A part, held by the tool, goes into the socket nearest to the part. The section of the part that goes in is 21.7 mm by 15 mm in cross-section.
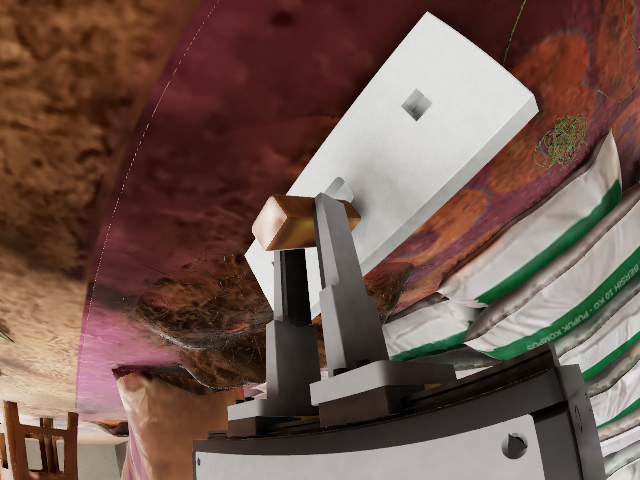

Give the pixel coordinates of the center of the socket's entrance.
[334, 199]

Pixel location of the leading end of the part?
[345, 222]

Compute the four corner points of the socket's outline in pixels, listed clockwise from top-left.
[339, 173], [355, 196], [330, 224], [316, 202]

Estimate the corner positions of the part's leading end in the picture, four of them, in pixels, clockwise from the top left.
[348, 199], [364, 218], [341, 245], [327, 227]

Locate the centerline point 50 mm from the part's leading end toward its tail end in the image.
[272, 223]

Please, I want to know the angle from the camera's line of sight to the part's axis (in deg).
36.2°

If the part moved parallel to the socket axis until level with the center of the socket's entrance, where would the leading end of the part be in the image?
[348, 222]

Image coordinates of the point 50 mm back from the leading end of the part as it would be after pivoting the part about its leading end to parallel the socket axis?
[270, 231]

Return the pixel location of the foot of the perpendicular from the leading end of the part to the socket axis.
[332, 199]

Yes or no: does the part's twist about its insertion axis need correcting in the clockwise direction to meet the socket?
Yes

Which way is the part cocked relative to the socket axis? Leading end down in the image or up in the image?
Down

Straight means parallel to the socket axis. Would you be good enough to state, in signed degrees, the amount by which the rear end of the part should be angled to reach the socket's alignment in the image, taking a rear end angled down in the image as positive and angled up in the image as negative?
+3.7°

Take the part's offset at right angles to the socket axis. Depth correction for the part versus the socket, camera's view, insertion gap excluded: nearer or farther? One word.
farther

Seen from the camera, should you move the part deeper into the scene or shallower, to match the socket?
Deeper

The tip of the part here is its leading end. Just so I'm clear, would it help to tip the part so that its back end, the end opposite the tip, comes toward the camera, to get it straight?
No

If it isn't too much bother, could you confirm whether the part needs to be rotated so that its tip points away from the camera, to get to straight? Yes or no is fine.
No

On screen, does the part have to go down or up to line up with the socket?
Up

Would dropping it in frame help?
No

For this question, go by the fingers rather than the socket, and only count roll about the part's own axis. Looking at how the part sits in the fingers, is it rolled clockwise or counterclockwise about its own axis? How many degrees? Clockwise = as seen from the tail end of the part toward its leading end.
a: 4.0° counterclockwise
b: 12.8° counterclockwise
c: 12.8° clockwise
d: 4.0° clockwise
b
